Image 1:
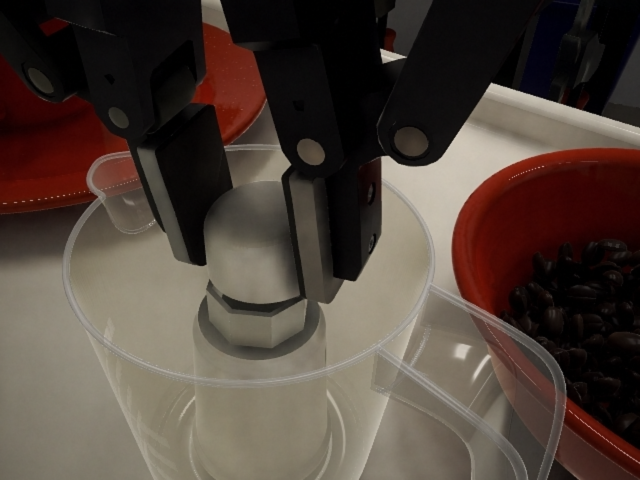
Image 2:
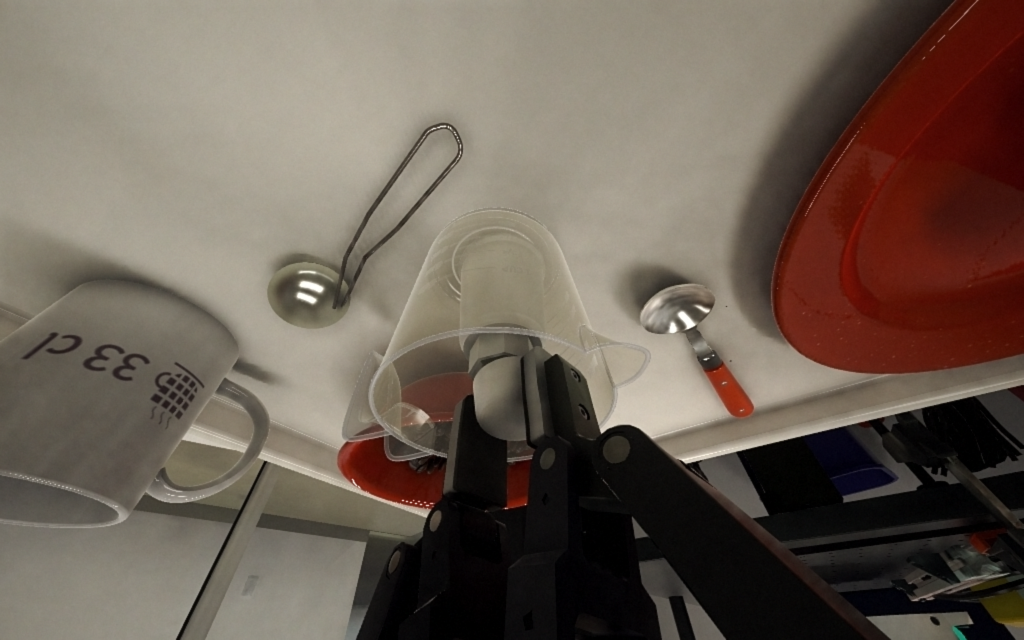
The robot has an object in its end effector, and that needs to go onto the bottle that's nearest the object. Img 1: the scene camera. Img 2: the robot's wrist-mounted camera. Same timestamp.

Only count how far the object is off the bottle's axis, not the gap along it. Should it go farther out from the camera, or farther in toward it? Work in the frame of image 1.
Farther in toward the camera, 5.4 mm.

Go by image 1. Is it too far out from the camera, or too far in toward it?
Too far out from the camera, 5.4 mm.

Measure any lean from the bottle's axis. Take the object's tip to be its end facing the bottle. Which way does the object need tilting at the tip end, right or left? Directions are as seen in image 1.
Left

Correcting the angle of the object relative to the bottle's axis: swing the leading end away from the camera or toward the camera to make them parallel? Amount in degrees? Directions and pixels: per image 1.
1° toward
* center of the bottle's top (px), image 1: (258, 279)
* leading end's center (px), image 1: (269, 257)
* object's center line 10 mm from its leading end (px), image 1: (264, 227)
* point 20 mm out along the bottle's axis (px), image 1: (256, 216)
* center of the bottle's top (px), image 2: (503, 374)
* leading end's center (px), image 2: (514, 386)
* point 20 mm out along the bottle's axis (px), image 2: (503, 422)
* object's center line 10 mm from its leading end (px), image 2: (516, 407)
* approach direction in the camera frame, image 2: [-0.03, -0.70, 0.71]
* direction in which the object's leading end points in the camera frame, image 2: [-0.04, -0.61, 0.79]
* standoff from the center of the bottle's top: 2.7 mm
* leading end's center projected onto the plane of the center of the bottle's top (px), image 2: (514, 380)
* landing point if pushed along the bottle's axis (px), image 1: (269, 265)
